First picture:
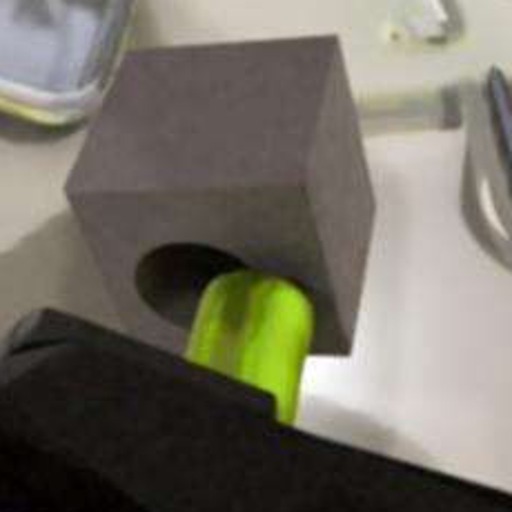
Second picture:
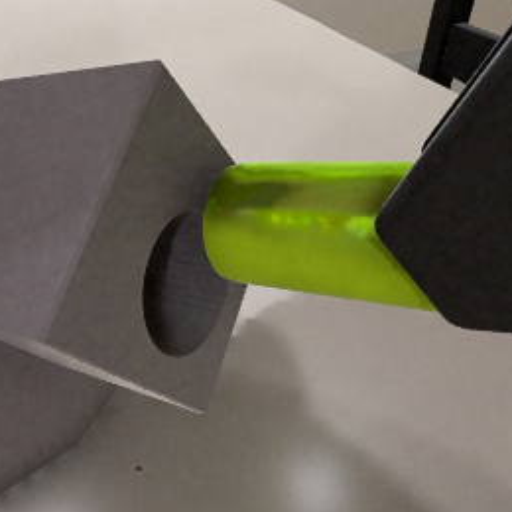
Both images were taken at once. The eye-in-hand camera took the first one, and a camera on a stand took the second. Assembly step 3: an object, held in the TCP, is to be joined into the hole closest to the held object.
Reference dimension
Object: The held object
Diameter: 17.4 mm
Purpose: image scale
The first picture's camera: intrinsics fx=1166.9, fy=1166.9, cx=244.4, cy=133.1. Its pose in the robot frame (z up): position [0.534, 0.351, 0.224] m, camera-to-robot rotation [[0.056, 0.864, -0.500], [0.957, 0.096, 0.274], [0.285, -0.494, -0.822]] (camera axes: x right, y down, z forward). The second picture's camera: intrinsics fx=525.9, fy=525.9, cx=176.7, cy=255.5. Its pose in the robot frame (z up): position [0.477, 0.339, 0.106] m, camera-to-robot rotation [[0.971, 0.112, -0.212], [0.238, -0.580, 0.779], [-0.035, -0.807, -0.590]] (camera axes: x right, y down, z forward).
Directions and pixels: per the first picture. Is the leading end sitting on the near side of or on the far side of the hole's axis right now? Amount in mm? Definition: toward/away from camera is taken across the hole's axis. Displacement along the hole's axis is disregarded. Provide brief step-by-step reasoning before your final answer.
The first picture: leading end at (259, 304), hole at (199, 289)
The second picture: leading end at (230, 222), hole at (190, 283)
Let g be the gap along the axis, d the offset away from the first picture's camera, and s the offset to the right in the first picture
s ≈ 9.5 mm
In the first picture it looks -0.5 mm out along the axis: 0.78 g + 0.63 d - 0.02 s = -0.5
In the second picture it looks -10.0 mm across the axis (down is positive): 0.66 d - 0.75 s = -10.0
Solving: g = 3.1 mm, d = -4.4 mm
=> 4.4 mm to the near side
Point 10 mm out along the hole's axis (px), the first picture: (185, 339)
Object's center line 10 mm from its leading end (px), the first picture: (246, 355)
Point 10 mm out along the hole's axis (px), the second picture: (251, 294)
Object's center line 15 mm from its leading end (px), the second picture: (329, 229)
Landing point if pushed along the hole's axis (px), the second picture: (212, 220)
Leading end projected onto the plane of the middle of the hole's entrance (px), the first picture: (263, 289)

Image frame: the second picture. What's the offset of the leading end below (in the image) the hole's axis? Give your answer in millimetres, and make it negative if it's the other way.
-9.7
